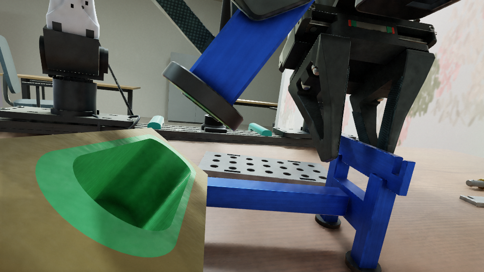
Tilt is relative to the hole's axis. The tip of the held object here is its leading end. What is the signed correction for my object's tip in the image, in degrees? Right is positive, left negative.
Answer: -4°
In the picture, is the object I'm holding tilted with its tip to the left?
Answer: No
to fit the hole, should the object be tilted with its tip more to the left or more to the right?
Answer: left
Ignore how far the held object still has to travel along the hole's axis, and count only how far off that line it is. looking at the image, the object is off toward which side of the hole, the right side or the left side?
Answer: the left side
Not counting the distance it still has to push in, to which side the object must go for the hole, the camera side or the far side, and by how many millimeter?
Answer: To the camera side, 2.0 mm.
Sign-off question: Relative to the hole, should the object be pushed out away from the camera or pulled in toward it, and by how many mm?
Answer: In toward the camera, 2.0 mm
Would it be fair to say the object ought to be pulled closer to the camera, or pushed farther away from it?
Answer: pulled
